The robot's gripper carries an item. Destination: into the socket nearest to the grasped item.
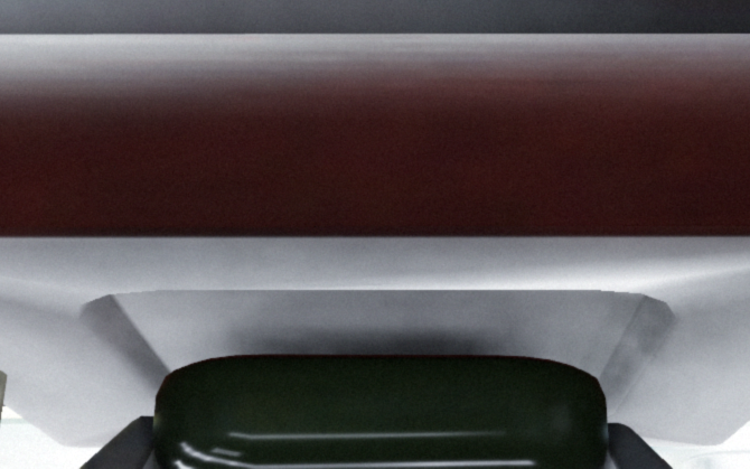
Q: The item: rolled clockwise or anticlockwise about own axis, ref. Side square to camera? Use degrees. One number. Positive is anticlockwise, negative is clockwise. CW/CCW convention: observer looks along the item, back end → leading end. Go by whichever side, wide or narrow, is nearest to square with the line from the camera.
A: 2

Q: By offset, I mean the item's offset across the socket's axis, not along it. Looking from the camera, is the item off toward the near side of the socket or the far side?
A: Far side

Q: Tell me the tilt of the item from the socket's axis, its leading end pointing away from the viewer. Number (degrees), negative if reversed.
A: -1

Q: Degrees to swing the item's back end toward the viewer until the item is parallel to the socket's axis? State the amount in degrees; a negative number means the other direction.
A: 1

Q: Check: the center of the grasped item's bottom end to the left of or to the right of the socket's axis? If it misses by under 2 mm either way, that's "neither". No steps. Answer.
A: neither

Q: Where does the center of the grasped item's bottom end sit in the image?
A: [386, 404]

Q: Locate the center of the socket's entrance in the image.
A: [383, 373]

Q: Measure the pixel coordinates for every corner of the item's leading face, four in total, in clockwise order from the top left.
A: [142, 348], [615, 350], [559, 445], [221, 443]

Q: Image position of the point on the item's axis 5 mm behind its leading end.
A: [385, 457]

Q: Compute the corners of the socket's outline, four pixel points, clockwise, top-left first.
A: [52, 290], [695, 289], [603, 427], [176, 428]

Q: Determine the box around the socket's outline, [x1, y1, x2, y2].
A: [52, 289, 695, 428]

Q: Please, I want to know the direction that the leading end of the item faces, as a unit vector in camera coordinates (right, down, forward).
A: [0.00, -0.91, 0.42]

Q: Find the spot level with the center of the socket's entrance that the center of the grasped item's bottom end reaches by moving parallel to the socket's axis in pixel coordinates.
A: [386, 388]

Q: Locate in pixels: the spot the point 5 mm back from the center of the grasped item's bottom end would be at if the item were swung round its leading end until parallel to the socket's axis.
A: [385, 457]
